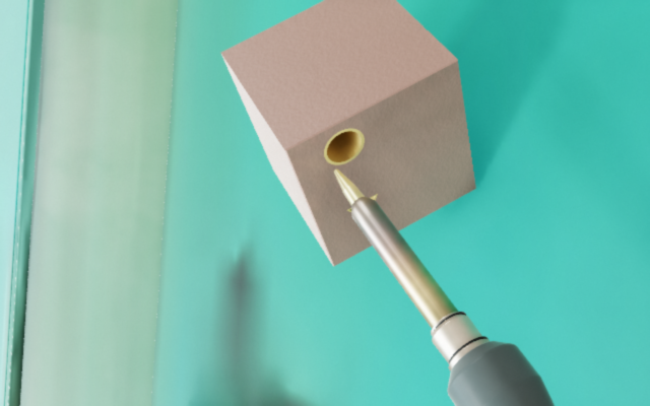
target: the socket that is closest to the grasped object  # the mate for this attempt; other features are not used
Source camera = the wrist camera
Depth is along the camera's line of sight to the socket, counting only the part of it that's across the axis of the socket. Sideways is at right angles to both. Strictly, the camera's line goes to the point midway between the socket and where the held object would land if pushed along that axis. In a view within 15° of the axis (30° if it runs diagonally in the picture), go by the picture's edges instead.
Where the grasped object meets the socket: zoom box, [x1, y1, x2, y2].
[280, 100, 410, 230]
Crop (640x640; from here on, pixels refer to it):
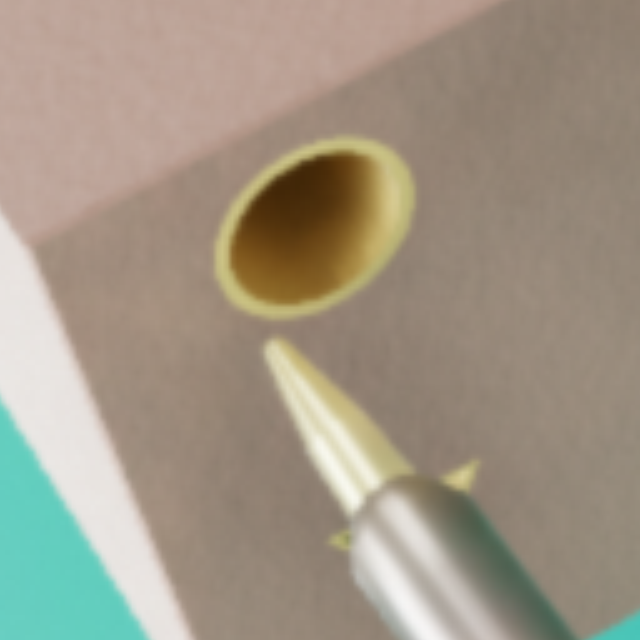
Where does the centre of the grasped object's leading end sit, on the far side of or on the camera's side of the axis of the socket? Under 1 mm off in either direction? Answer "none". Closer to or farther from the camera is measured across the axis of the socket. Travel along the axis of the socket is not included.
Far side
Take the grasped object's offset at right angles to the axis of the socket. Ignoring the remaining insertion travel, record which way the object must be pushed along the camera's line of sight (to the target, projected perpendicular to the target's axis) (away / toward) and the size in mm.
Toward, 1.7 mm
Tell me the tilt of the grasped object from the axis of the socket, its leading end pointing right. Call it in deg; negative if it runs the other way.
-1
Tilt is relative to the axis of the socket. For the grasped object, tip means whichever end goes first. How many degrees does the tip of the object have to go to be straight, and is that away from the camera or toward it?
8°, away from the camera
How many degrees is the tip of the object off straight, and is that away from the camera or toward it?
8°, toward the camera
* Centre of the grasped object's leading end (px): (269, 342)
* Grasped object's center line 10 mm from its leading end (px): (356, 460)
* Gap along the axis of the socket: 3.4 mm
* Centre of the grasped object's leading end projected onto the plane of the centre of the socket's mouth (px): (244, 306)
